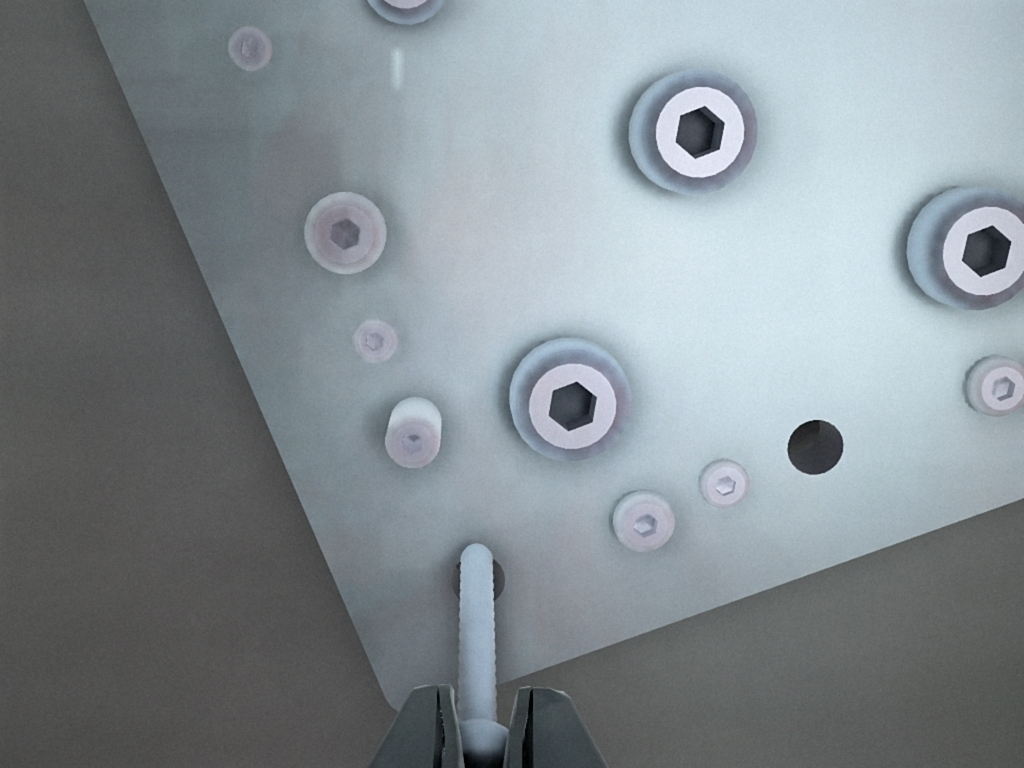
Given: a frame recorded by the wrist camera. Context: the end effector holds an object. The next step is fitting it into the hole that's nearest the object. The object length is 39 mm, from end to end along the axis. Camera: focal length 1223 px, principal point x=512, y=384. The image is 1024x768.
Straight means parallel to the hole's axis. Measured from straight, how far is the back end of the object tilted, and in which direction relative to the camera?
8.9°, away from the camera
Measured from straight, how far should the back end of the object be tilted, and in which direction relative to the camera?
8.9°, toward the camera
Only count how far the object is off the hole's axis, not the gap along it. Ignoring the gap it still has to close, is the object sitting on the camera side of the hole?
Yes
